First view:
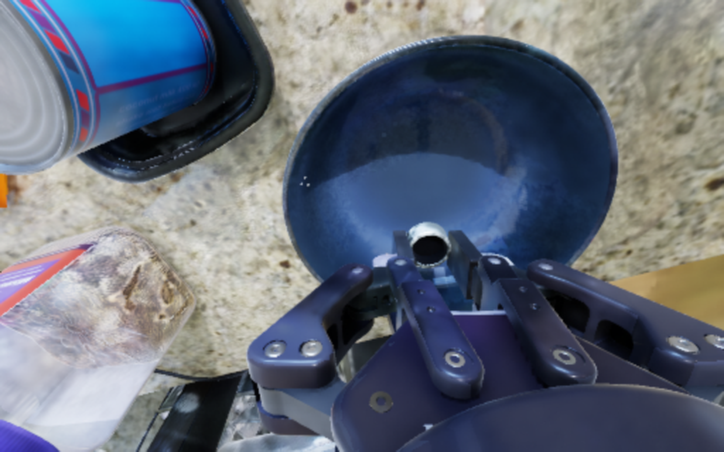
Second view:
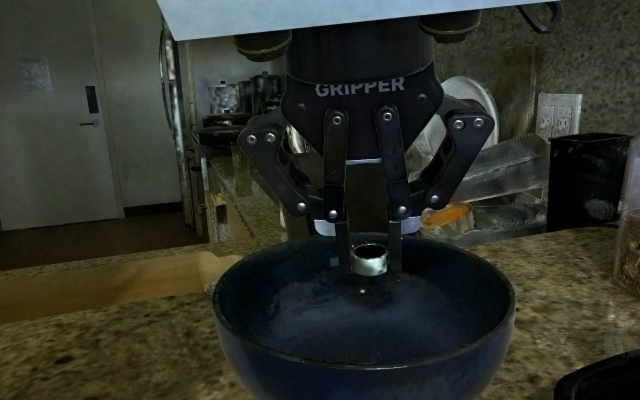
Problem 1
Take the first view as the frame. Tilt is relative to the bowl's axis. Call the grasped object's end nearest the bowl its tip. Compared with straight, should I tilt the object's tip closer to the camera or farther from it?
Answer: Closer to the camera.
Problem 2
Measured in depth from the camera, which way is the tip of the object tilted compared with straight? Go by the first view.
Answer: Away from the camera
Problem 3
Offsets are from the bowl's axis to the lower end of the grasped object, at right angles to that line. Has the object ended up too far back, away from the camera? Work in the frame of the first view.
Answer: Yes
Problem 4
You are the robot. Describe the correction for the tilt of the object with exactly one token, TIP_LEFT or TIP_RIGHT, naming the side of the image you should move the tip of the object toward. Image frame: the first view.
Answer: TIP_RIGHT
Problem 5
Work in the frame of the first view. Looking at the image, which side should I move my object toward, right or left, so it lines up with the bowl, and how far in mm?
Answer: Right, 9.5 mm
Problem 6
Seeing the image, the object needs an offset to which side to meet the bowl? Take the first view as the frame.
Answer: The right
